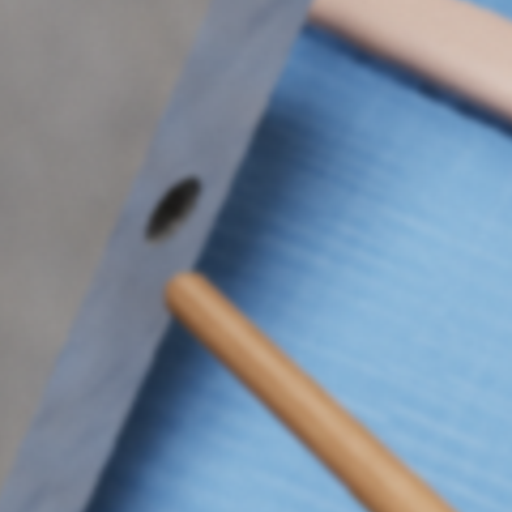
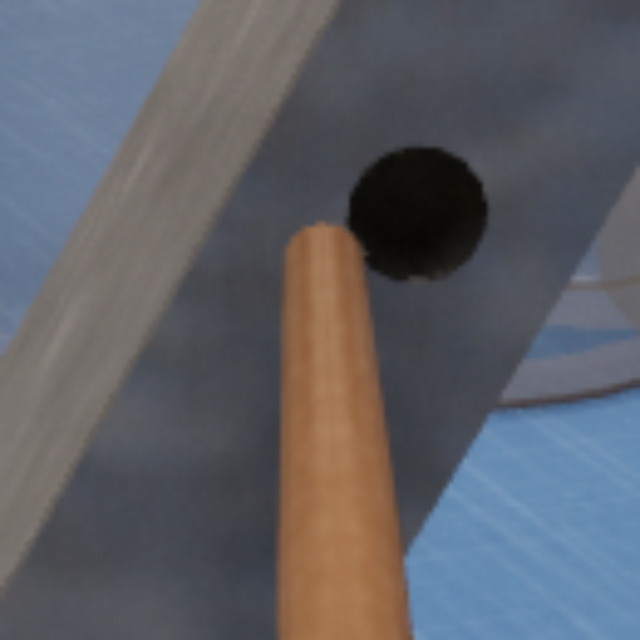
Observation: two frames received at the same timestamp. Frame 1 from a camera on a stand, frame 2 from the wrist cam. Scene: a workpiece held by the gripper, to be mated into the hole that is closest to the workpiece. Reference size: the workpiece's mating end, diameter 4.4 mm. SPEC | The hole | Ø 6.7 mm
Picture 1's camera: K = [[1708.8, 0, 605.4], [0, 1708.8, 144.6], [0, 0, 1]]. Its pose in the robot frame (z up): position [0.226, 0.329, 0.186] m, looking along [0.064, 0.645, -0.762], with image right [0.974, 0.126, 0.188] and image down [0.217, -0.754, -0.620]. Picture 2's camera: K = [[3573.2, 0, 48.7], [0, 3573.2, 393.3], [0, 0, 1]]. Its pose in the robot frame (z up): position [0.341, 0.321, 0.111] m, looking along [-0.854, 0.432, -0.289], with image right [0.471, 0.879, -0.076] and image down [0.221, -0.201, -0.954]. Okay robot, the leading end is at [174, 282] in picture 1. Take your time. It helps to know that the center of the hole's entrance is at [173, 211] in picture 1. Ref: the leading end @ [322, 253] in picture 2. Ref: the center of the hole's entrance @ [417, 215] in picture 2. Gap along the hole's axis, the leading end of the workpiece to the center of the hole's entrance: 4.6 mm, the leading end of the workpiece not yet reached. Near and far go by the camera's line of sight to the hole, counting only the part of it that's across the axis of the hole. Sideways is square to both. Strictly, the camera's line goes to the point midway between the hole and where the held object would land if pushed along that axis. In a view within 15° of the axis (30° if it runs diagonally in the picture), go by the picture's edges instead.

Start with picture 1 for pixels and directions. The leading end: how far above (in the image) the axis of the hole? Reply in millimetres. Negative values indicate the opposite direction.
-4.7

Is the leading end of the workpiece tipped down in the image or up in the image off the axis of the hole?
up

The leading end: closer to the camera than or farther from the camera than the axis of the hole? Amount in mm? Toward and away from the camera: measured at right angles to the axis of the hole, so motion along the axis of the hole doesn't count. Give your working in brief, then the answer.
Picture 1: leading end at [174, 282], hole at [173, 211]
Picture 2: leading end at [322, 253], hole at [417, 215]
Let g be the gap along the axis, d the offset away from picture 1's camera, and s the offset downward in picture 1
s ≈ 4.7 mm
In picture 1 it looks 3.4 mm out along the axis: 0.92 g + 0.39 d - 0.01 s = 3.4
In picture 2 it looks -0.9 mm out along the axis: 0.28 g + 0.96 d - 0.03 s = -0.9
Solving: g = 4.7 mm, d = -2.1 mm
Final answer: 2.1 mm closer
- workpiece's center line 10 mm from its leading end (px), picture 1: [261, 366]
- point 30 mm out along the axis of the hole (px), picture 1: [468, 410]
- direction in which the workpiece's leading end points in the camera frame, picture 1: [-0.74, -0.65, 0.19]
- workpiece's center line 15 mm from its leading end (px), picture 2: [330, 382]
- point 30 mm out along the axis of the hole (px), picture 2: [534, 394]
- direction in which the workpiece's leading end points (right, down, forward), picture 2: [0.05, -0.40, 0.91]
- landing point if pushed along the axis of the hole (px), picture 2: [310, 229]
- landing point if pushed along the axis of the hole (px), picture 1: [129, 252]

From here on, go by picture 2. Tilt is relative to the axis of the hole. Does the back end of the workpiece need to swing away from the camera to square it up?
No

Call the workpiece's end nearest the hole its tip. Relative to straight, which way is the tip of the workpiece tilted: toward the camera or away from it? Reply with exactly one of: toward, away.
toward
